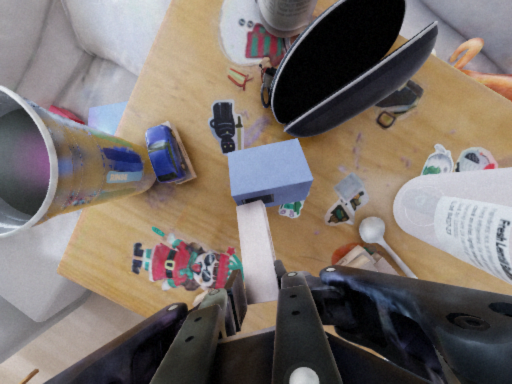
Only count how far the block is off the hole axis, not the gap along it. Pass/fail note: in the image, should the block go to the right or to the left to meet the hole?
To the right

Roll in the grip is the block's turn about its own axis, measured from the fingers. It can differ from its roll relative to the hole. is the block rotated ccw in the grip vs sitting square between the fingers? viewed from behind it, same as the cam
yes

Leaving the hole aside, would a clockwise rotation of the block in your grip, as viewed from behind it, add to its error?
No

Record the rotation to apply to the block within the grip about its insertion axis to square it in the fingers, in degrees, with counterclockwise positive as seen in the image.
-11°

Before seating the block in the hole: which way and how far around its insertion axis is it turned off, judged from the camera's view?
counterclockwise 10°
